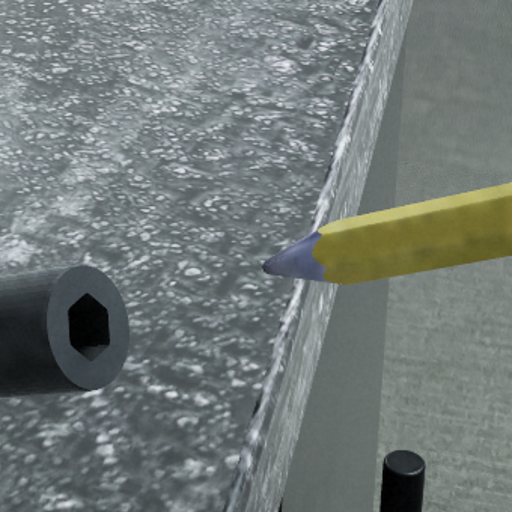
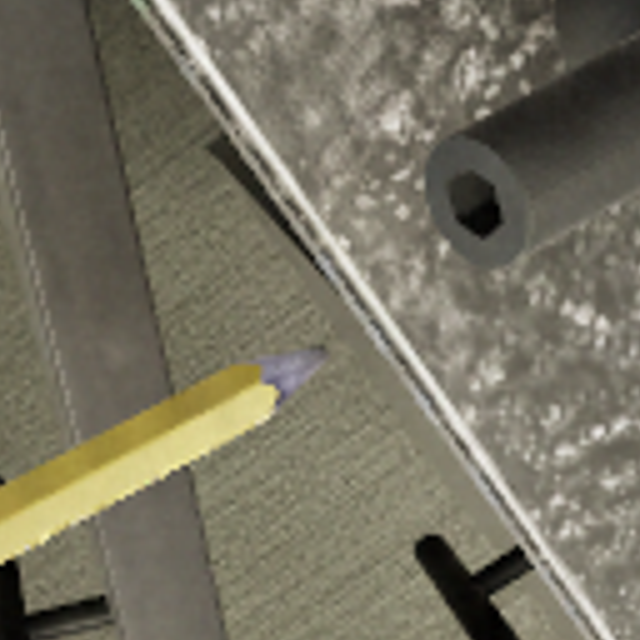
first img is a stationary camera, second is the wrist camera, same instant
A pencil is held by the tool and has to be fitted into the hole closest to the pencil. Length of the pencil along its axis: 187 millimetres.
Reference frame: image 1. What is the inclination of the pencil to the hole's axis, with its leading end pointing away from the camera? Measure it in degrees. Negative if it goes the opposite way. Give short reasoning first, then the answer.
If it were straight, the pencil would be seen about 55° from end-on
It's seen about 50° from end-on
Its tail end leans 55 - 50 = 5° towards the camera, so its leading end points away from the camera
=> 5
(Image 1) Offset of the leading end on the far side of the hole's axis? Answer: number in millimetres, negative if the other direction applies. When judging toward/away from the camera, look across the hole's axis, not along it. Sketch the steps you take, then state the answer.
Image 1: leading end at [265, 267], hole at [89, 327]
Image 2: leading end at [324, 352], hole at [474, 203]
Let g be the gap along the axis, d the offset away from image 1's camera, and s the offset downward in image 1
s ≈ -4.7 mm
In image 1 it looks 22.1 mm out along the axis: 0.75 g + 0.66 d + 0.01 s = 22.1
In image 2 it looks 6.5 mm across the axis (down is positive): 0.7 d - 0.72 s = 6.5
Solving: g = 25.6 mm, d = 4.5 mm
=> 4.5
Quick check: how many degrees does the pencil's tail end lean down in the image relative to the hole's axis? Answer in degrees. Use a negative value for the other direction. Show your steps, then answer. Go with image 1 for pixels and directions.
Leading end at [265, 267]
30 mm back along its center line: [478, 225]
If it were straight, that would be at [493, 237]
The difference has a component of 13.6 px up in the image
At about 9.26 px/mm, that's 13.6 / 9.26 = 1.5 mm
Its tail end leans asin(1.5 / 30) = 3° that way, so its leading end points down in the image
=> -3
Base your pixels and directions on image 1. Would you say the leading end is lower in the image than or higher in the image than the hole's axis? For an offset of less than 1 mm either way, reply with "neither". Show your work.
Leading end at [265, 267], hole at [89, 327]
Gap along the axis ≈ 25.5 mm
Pushed straight in, it lands at [106, 288]
Its miss has a component of 36.2 px up in the image
Scale that way ≈ 7.67 px/mm
Offset = 36.2 / 7.67 = 4.7 mm
=> Higher
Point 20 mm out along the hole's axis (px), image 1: [212, 313]
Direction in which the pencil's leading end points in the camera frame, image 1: [-0.62, 0.21, 0.76]
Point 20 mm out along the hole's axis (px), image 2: [335, 280]
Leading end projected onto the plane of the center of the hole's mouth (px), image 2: [501, 252]
